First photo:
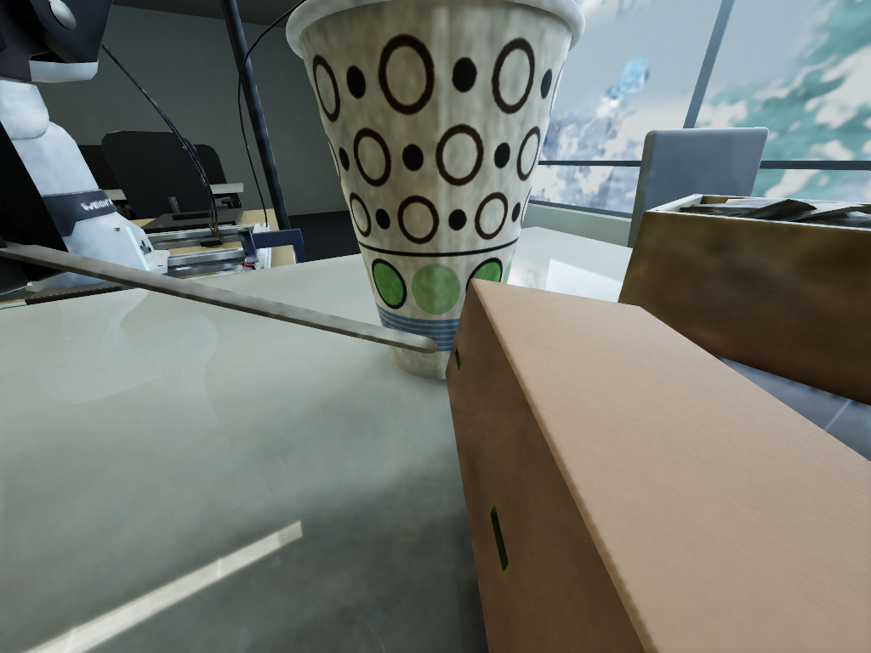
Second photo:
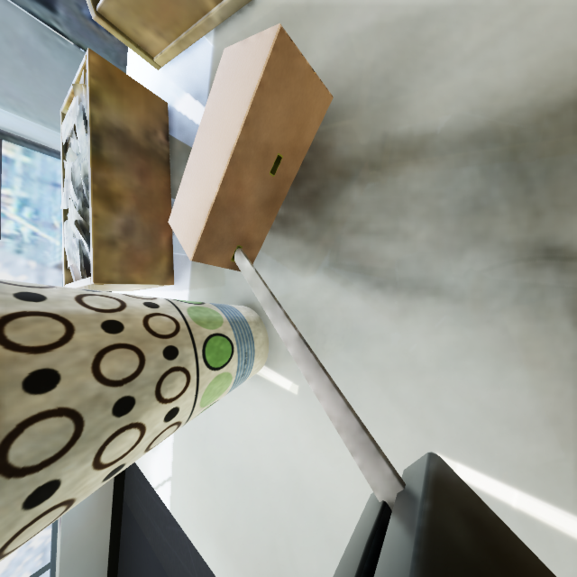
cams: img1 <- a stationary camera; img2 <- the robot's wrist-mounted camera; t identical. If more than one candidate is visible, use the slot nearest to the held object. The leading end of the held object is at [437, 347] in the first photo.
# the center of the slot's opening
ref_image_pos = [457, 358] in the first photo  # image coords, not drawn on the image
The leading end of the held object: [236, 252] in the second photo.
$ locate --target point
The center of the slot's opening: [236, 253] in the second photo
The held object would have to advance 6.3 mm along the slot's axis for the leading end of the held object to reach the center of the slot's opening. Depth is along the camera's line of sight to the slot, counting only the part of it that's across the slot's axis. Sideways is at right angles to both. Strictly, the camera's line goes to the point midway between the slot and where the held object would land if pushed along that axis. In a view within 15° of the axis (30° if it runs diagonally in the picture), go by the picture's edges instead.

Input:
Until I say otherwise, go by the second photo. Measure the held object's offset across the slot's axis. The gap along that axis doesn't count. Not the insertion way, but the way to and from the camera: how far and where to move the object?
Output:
4.9 mm farther from the camera
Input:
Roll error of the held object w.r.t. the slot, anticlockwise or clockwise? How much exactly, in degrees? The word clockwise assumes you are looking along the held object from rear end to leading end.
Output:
Anticlockwise, 5 deg
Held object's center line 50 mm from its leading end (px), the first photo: [213, 295]
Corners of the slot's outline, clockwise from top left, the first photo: [456, 346], [460, 363], [458, 371], [454, 353]
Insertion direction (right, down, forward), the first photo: [0.98, 0.14, 0.16]
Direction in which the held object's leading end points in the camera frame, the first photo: [0.96, 0.23, 0.13]
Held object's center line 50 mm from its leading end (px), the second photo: [290, 336]
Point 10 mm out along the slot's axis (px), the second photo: [245, 263]
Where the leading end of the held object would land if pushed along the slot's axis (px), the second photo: [231, 246]
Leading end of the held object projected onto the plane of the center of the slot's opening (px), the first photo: [463, 351]
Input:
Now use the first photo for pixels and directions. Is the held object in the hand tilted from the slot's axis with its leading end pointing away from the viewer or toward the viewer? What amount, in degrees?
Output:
Toward, 1 deg
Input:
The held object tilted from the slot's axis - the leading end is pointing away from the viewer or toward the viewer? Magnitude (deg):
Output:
Toward, 1 deg
